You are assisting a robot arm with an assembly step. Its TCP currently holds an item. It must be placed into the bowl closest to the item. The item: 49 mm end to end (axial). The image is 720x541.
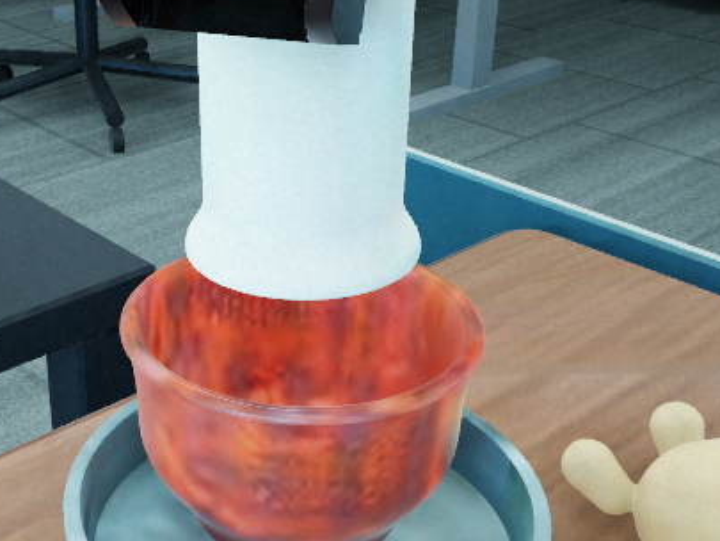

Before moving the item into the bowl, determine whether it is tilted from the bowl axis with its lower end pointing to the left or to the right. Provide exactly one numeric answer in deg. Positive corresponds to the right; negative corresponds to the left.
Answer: 1
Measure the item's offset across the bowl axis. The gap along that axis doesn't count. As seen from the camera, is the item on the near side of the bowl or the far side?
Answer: near
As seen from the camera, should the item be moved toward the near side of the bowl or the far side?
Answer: far
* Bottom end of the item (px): (301,246)
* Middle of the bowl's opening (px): (299,312)
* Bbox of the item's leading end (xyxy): [185, 201, 420, 301]
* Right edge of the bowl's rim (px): (466,319)
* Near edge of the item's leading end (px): (300,301)
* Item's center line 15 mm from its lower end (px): (302,134)
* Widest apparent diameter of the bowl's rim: 328 px
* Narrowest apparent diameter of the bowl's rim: 160 px
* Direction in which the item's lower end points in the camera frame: [0.04, 0.91, 0.42]
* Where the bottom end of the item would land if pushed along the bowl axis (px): (299,315)
